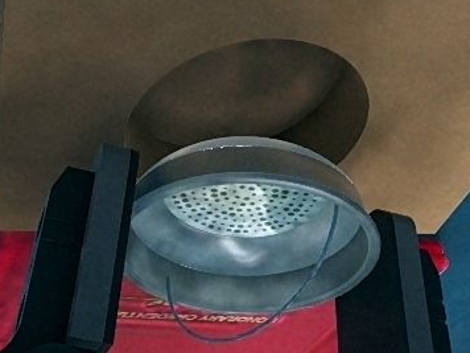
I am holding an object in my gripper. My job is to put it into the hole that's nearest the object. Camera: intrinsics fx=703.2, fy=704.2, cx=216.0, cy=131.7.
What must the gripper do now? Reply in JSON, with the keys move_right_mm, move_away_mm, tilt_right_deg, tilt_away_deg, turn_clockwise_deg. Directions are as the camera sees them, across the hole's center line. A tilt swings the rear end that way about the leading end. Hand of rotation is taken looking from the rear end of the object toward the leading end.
{"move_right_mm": 3.9, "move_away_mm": -4.6, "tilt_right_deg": 11, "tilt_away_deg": 1, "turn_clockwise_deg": 0}
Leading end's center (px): (244, 191)
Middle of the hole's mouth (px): (248, 134)
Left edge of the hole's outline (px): (129, 164)
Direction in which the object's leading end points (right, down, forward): [0.02, -0.77, 0.64]
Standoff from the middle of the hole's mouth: 10.8 mm
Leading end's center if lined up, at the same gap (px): (259, 174)
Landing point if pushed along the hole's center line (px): (234, 151)
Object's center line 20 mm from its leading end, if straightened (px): (265, 276)
